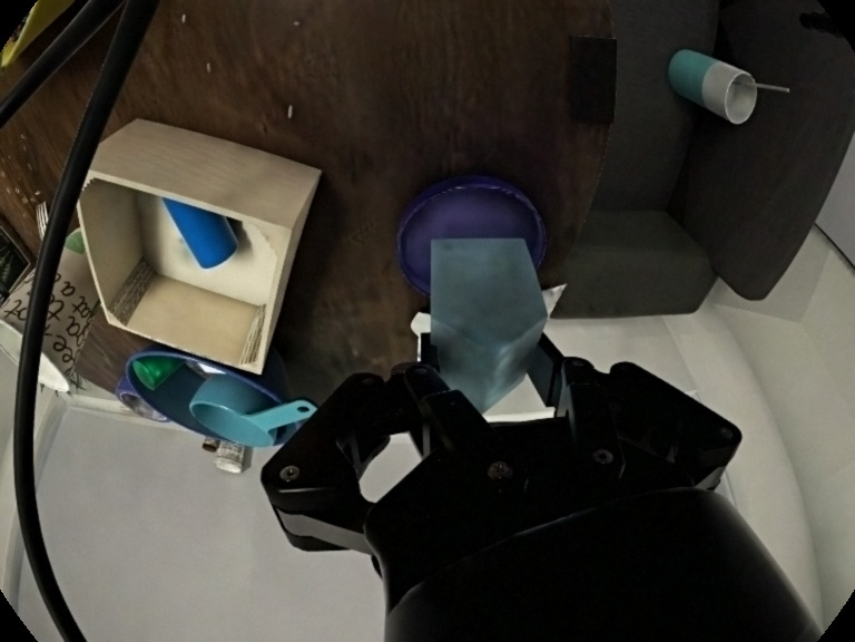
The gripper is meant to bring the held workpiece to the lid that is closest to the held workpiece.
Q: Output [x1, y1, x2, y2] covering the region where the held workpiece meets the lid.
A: [270, 130, 650, 510]
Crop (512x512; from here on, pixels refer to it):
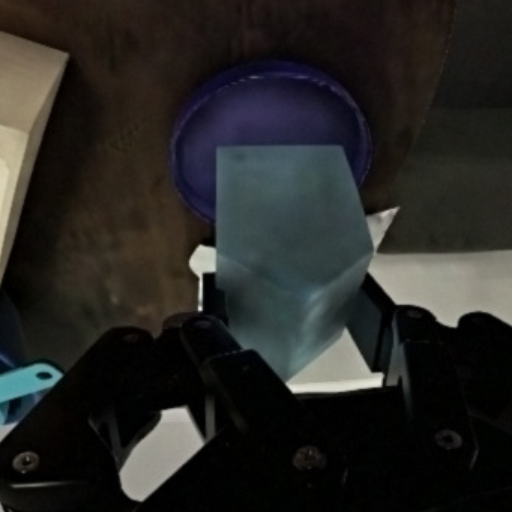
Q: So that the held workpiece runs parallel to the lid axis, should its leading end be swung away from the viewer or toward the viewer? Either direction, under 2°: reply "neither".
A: neither
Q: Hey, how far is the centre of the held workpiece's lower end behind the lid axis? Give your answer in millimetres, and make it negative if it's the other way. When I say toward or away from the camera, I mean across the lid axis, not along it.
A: -5
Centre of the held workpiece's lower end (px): (274, 193)
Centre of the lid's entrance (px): (272, 165)
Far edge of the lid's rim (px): (284, 231)
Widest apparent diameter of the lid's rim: 197 px
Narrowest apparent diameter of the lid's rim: 154 px
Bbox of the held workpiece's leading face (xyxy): [216, 144, 342, 236]
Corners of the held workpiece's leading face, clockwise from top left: (216, 144), (342, 144), (322, 234), (216, 236)
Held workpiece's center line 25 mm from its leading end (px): (282, 237)
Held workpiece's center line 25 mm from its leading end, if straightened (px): (282, 237)
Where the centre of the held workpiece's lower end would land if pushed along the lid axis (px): (268, 157)
